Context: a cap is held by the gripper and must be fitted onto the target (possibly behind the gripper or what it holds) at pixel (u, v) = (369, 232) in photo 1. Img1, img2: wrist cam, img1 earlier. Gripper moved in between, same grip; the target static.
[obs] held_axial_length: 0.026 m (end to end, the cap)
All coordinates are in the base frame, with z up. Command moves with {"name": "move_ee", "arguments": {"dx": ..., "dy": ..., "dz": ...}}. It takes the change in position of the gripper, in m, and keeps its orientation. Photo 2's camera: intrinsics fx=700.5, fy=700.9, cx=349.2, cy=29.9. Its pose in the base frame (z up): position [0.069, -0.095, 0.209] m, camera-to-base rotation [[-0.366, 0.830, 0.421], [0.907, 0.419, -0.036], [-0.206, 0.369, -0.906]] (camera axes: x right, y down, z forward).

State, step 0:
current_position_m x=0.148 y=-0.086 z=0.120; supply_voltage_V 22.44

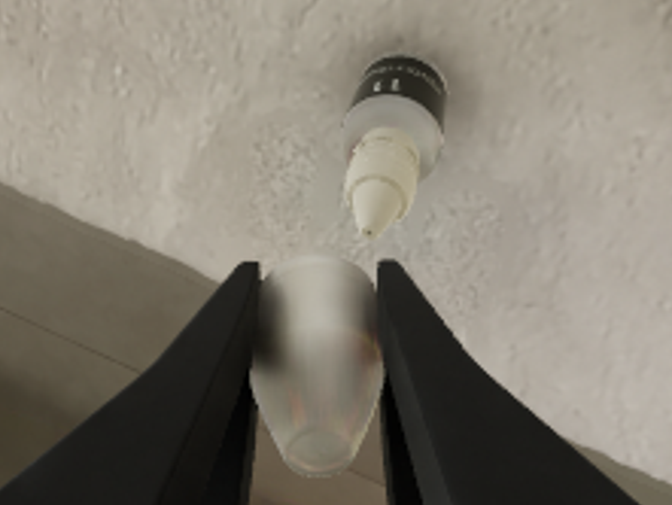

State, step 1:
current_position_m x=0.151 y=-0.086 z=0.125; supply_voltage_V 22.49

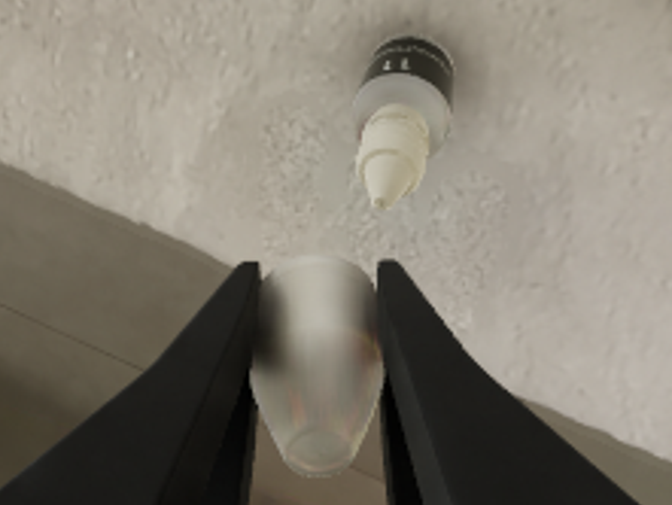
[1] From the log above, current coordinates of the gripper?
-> x=0.151 y=-0.086 z=0.125

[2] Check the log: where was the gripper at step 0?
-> x=0.148 y=-0.086 z=0.120
